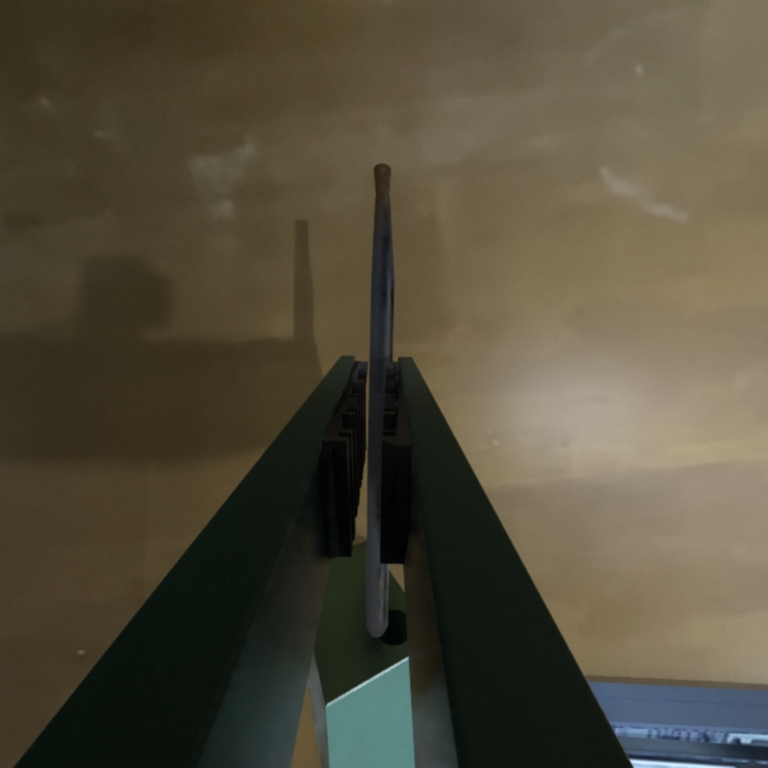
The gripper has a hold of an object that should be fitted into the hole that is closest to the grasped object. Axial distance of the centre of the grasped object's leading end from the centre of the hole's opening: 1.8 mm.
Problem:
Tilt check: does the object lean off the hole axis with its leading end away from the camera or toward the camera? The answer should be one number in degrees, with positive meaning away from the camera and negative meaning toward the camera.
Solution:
+0.4
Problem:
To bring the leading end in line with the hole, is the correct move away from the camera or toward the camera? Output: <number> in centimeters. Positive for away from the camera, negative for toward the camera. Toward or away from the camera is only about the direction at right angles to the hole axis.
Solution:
+0.2
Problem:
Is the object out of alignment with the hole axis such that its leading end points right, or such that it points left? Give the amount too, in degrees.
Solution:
3.2° left
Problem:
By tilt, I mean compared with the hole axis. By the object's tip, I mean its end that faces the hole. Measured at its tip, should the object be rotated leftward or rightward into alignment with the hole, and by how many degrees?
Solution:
Rightward, 3.2°
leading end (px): (376, 629)
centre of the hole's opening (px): (393, 626)
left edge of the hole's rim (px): (374, 627)
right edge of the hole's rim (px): (412, 624)
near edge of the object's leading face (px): (376, 639)
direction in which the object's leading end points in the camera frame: [-0.01, 1.00, 0.07]
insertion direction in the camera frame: [0.04, 1.00, 0.07]
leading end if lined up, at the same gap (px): (393, 621)
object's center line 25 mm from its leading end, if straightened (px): (373, 556)
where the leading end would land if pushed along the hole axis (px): (376, 634)
